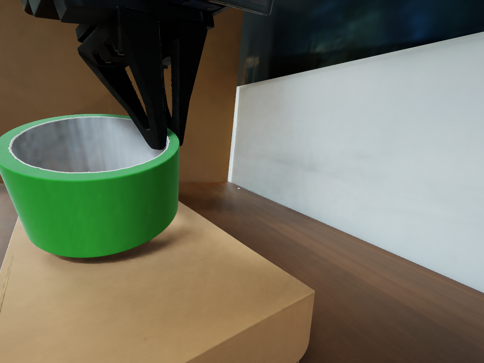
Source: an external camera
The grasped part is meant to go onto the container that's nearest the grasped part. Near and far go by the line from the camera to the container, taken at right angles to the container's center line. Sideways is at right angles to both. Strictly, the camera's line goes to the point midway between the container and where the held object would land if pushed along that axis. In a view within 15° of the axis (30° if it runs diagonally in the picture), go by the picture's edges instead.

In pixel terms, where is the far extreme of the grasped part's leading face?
(111, 172)
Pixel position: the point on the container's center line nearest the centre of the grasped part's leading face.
(139, 210)
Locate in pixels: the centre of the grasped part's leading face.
(110, 205)
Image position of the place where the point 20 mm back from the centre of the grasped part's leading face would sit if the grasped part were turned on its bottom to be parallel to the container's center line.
(110, 176)
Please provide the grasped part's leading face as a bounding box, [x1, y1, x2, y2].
[24, 172, 178, 258]
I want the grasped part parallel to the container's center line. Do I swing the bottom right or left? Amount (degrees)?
6.2° left
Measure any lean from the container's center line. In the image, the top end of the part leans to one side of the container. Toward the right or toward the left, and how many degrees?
Toward the left, 6.2°
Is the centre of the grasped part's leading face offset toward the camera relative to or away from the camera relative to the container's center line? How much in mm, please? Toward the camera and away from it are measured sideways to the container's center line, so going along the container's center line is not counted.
12.9 mm away
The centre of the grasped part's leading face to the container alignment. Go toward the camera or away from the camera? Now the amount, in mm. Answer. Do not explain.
12.9 mm toward
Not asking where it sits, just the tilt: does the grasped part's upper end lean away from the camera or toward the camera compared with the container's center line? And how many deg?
20.1° toward
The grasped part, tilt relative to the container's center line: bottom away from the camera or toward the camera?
Away
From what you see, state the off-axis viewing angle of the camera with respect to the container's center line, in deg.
64.7
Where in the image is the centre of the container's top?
(138, 241)
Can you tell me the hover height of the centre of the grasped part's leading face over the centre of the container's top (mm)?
22.7
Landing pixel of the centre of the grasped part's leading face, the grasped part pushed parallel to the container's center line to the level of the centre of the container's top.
(109, 236)
